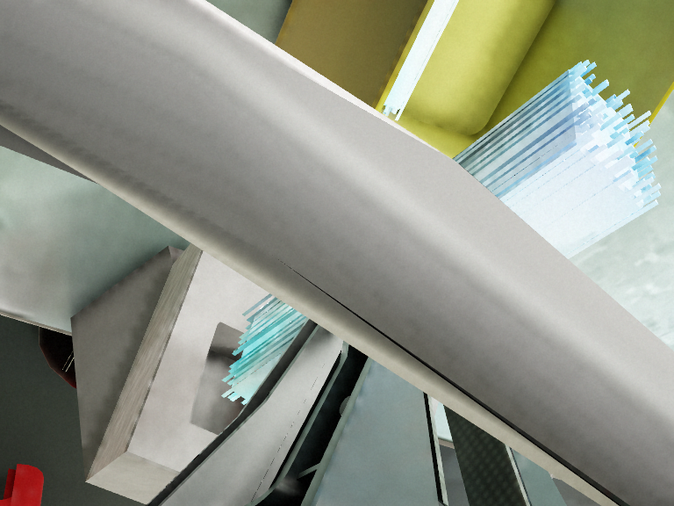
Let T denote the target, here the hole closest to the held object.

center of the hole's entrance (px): [239, 385]
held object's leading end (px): [259, 372]
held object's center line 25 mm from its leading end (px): [328, 324]
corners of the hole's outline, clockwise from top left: [218, 321], [288, 353], [260, 453], [184, 421]
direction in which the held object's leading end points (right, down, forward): [-0.64, 0.50, 0.58]
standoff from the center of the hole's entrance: 18.2 mm
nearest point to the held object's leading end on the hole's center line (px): [270, 363]
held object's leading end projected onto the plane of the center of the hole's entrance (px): [228, 394]
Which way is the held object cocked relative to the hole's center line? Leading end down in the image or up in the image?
down
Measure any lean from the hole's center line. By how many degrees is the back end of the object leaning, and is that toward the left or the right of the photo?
10.9°, toward the right.
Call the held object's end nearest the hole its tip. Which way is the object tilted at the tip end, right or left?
Left
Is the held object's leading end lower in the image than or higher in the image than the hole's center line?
lower
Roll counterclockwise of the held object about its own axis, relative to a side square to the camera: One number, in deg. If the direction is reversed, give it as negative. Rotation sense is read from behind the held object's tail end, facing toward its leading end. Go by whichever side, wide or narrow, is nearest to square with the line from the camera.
29.6
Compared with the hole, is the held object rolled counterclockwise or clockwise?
clockwise
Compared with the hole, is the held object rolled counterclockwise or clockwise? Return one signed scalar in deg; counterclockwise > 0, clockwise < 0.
-5.4
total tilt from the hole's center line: 14.4°
